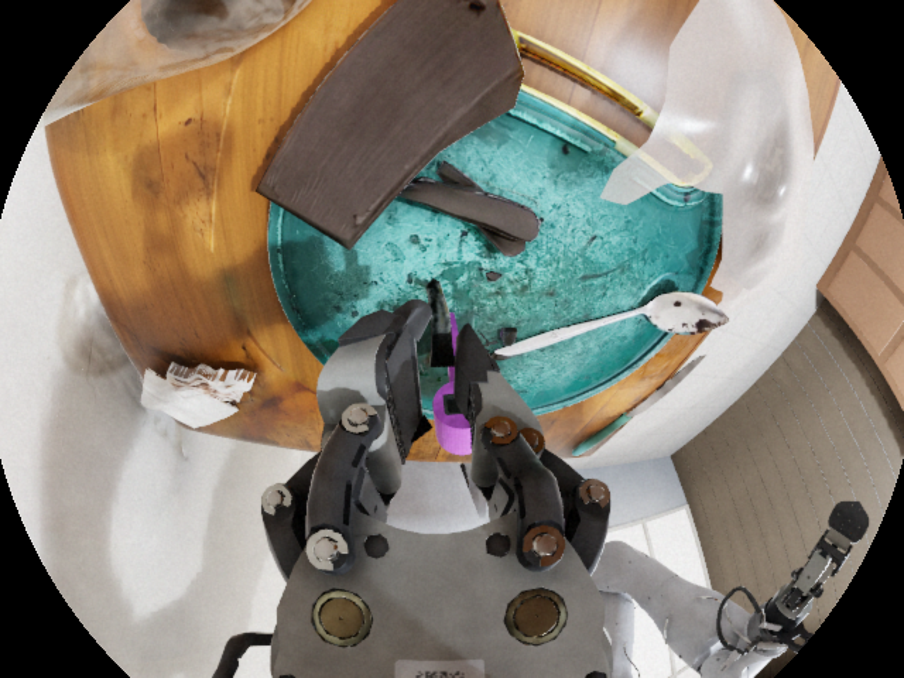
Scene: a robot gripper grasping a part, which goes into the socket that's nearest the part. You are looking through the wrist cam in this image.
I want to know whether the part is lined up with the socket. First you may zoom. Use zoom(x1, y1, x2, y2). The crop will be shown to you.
zoom(340, 260, 510, 430)
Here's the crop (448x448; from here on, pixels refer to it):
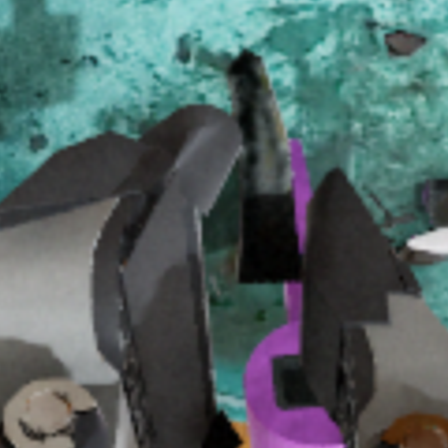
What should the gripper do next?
Swing the part's back end 7° nearer to the camera, pivoting on its leading end. Roll it 3° anticlockwise, as seen from its back end. Move the part 8.7 mm to the right and 1.9 mm further from the camera. Then push it straight in.
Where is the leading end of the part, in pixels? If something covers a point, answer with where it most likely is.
(269, 276)
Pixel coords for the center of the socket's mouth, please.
(322, 378)
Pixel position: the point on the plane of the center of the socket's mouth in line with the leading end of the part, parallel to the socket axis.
(276, 388)
